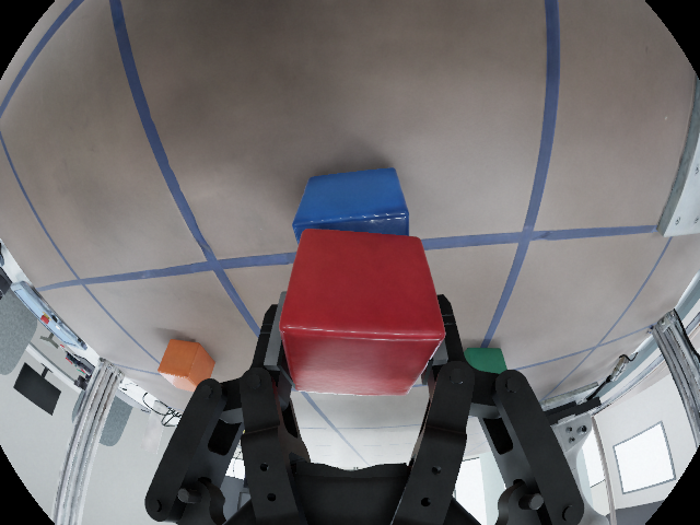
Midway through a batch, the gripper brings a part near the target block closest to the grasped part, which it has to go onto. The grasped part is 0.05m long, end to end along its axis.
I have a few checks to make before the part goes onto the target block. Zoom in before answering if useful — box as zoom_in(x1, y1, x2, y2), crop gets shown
zoom_in(180, 140, 470, 430)
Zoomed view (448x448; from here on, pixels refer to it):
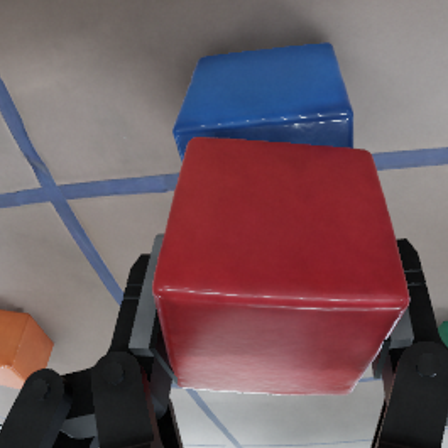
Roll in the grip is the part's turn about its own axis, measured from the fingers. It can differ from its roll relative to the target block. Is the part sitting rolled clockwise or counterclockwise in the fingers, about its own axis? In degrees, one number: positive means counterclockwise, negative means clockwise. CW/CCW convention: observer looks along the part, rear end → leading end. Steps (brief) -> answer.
Across its leading end, its midline runs from (192, 199) to (352, 210)
Square in the fingers, that would run from (194, 211) to (354, 199)
So it's rolled about 11° clockwise
=> -11
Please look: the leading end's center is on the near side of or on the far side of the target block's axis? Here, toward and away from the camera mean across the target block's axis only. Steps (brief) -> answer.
Leading end at (273, 205), target block at (271, 190)
Gap along the axis ≈ 2.2 mm
Pushed straight on, it lands at (273, 200)
Its miss has a component of 10.1 px to the far side
Scale that way ≈ 2.46 px/mm
Offset = 10.1 / 2.46 = 4.1 mm
=> far side
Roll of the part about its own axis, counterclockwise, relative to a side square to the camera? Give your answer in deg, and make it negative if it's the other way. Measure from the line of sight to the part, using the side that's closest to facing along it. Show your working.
Across its leading end, its midline runs from (192, 199) to (352, 210)
Square to the camera, that would run from (193, 205) to (353, 205)
So it's rolled about 5° clockwise
=> -5
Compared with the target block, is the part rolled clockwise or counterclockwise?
clockwise
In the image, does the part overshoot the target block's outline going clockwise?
Yes.
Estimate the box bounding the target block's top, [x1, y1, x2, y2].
[170, 111, 353, 249]
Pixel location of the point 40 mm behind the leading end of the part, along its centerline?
(273, 322)
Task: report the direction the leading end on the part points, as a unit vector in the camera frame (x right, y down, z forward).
[0.02, -0.66, 0.75]
